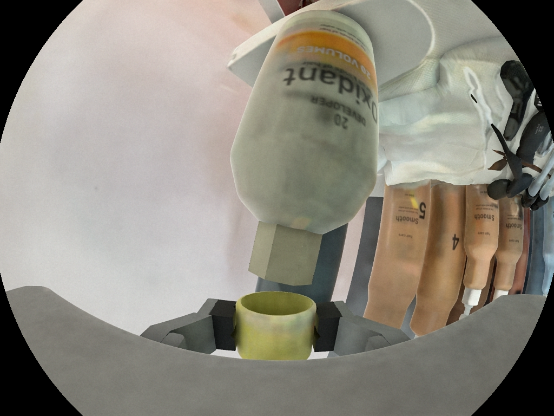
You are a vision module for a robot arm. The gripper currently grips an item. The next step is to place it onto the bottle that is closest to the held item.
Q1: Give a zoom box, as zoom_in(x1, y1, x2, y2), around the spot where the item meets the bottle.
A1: zoom_in(210, 210, 370, 370)
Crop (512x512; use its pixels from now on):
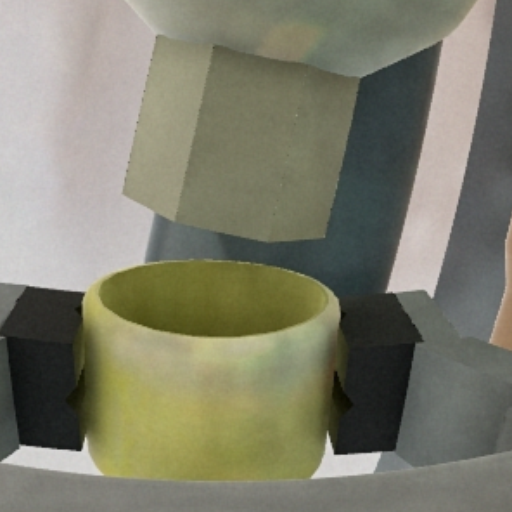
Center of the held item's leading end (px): (211, 292)
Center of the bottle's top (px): (224, 209)
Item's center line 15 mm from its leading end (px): (208, 389)
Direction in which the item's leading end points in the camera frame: [0.03, -0.99, 0.13]
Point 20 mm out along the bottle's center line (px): (193, 340)
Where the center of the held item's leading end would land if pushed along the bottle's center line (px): (229, 216)
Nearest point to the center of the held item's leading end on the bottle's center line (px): (207, 282)

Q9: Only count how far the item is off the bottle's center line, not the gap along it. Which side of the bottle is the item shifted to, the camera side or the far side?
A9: The camera side, 3.6 mm.

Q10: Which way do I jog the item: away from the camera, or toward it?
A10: away

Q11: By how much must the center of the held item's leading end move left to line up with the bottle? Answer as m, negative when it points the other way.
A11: 0.0009

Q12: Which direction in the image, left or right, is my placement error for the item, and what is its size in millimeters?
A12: Right, 0.9 mm

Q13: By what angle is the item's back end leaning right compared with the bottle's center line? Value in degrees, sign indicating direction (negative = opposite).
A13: 10.5

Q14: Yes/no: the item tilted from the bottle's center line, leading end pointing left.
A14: Yes
